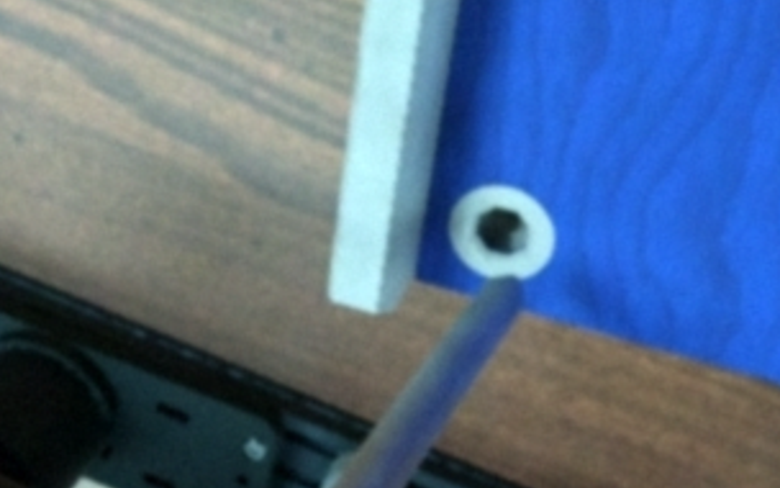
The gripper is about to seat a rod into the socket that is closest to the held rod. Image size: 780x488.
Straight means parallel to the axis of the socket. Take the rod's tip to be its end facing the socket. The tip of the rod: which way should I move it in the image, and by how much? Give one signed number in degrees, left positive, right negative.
7°

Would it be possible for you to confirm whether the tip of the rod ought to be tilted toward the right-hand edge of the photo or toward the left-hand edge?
It ought to be tilted toward the left-hand edge.

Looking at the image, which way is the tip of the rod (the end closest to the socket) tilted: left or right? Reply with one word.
right

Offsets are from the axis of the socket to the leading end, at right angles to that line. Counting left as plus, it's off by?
-5.0 mm

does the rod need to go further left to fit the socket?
yes

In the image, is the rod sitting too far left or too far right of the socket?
Right

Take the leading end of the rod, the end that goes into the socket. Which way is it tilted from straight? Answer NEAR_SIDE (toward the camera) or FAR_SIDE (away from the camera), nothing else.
FAR_SIDE
